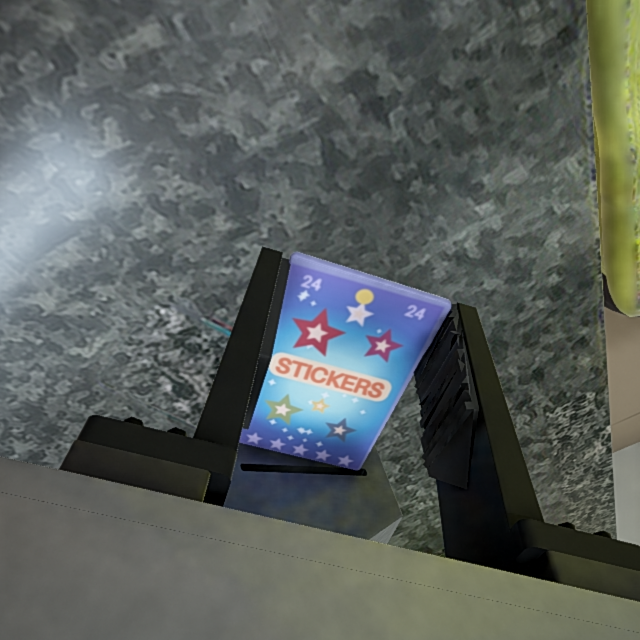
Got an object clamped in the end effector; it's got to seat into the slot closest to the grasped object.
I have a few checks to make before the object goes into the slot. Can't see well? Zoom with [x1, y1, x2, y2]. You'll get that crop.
[160, 190, 510, 540]
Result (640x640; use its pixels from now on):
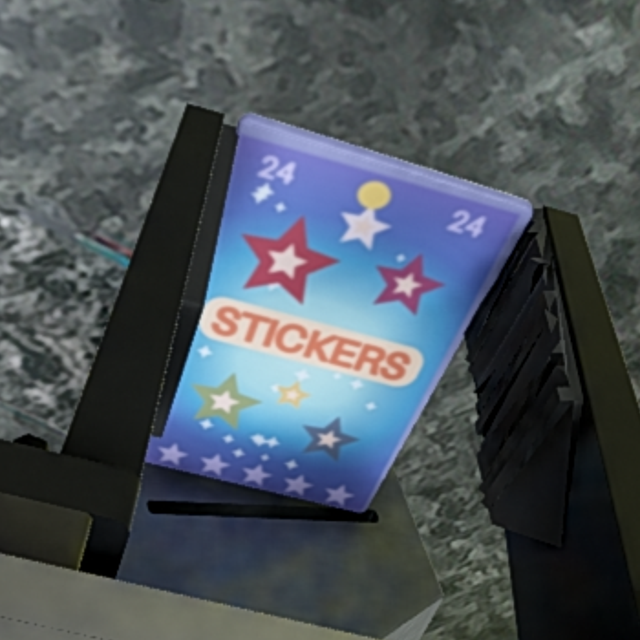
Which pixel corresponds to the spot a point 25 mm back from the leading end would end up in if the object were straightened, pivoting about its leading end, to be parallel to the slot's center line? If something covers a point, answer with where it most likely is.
x=287, y=398
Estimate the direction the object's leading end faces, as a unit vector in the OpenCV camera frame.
[-0.28, 0.77, 0.58]
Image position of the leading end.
x=253, y=485
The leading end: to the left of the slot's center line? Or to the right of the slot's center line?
Left
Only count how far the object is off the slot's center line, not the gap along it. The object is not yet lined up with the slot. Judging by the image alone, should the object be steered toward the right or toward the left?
Toward the right
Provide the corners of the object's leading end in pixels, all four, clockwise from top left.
x=146, y=454, x=358, y=505, x=358, y=516, x=144, y=464
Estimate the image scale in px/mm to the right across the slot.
4.8
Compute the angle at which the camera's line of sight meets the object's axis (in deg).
41 degrees
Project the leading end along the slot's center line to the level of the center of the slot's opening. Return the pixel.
x=251, y=490
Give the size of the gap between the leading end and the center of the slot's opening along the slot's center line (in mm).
1.6 mm
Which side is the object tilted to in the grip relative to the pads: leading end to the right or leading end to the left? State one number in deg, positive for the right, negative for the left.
0
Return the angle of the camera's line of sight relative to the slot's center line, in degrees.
46 degrees
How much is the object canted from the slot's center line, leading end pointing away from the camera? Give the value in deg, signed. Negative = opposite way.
5
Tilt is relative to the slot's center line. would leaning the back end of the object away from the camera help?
yes
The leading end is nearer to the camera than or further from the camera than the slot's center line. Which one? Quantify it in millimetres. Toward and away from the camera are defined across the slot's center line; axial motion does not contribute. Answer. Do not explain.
Further, 3.9 mm
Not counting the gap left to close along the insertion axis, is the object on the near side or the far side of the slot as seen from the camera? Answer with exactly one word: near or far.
far
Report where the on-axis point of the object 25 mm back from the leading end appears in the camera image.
x=286, y=406
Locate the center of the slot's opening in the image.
x=267, y=511
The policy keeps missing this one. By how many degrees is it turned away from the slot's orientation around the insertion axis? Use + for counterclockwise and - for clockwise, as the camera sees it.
-15°
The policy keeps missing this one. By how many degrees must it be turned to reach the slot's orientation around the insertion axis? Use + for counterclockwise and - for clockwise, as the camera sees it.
15°
